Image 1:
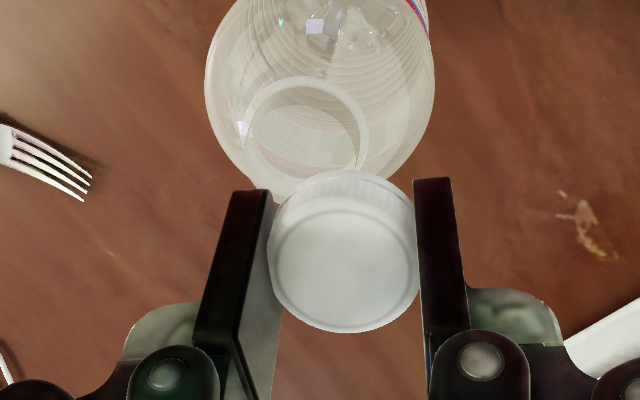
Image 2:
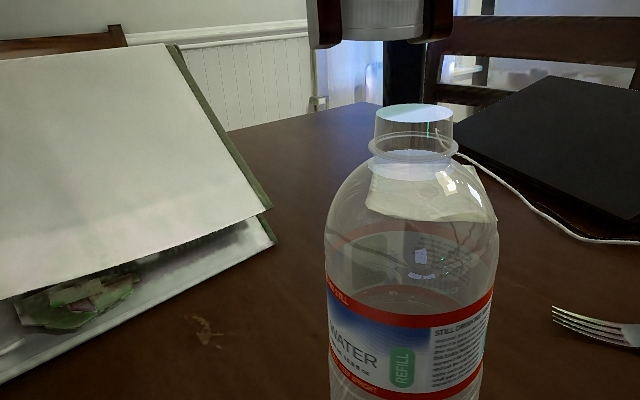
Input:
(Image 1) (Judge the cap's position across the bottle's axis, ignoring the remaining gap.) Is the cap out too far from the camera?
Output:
Yes
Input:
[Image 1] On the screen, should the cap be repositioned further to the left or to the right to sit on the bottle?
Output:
It should be repositioned further to the left.
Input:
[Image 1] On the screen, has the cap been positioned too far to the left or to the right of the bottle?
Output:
It has been positioned too far to the right.
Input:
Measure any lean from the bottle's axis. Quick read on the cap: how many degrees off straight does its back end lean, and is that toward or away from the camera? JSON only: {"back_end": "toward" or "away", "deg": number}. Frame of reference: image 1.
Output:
{"back_end": "toward", "deg": 2}
